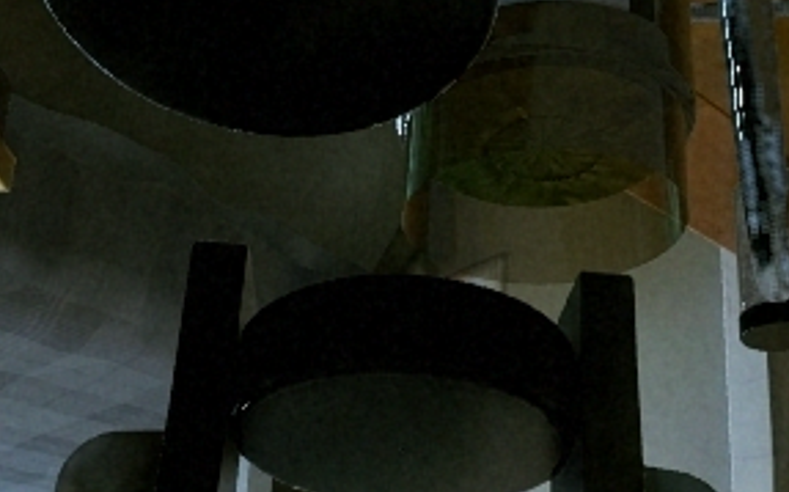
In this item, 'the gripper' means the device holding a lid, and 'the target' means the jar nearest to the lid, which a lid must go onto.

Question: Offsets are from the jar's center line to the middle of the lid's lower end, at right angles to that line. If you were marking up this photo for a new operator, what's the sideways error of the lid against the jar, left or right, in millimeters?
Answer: Left, 18.2 mm

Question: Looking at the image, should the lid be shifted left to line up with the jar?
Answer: No

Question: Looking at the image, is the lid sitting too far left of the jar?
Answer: Yes

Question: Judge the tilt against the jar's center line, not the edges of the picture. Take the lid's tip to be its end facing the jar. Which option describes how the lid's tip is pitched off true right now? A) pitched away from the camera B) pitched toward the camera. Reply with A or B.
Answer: A
